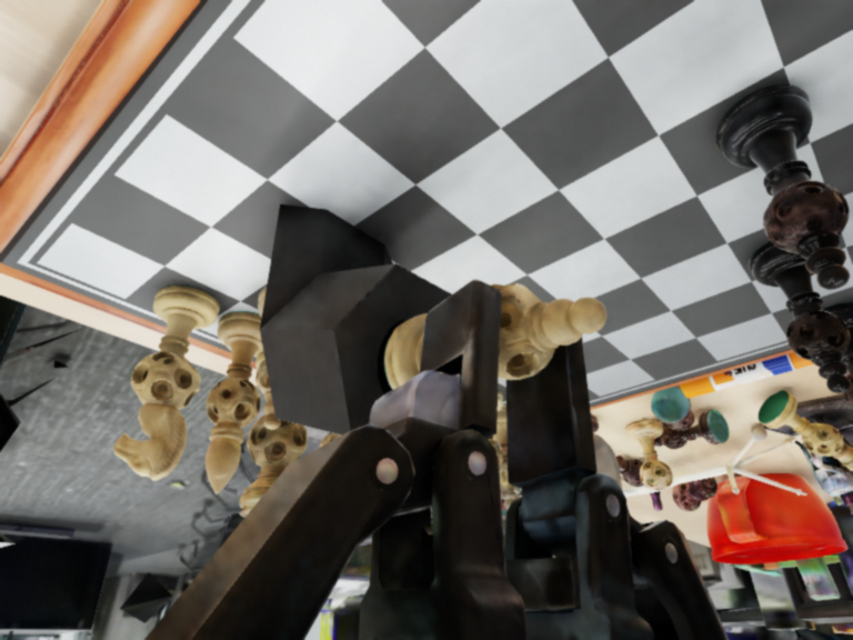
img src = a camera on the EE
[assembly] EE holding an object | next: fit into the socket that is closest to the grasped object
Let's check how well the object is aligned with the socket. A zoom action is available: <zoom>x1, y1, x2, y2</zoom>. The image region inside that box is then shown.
<zoom>270, 170, 740, 640</zoom>
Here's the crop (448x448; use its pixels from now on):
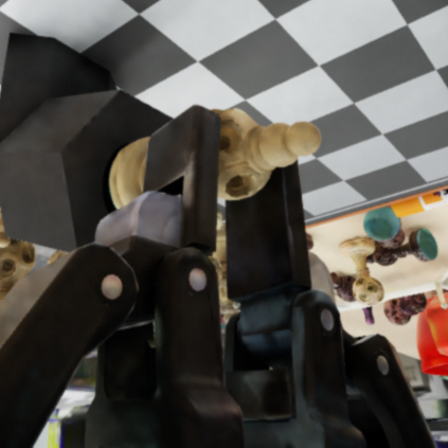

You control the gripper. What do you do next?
Tilt the object's rear end 12 degrees down in the image and 11 degrees away from the camera, pivoting on its leading end. Shift the object 4 mm away from the camera. Then guide it straight in.
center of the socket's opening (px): (135, 182)
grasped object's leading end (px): (145, 184)
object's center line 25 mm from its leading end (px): (193, 169)
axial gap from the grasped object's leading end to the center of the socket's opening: 9 mm
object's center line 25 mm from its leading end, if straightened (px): (205, 188)
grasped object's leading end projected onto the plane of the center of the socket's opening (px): (126, 183)
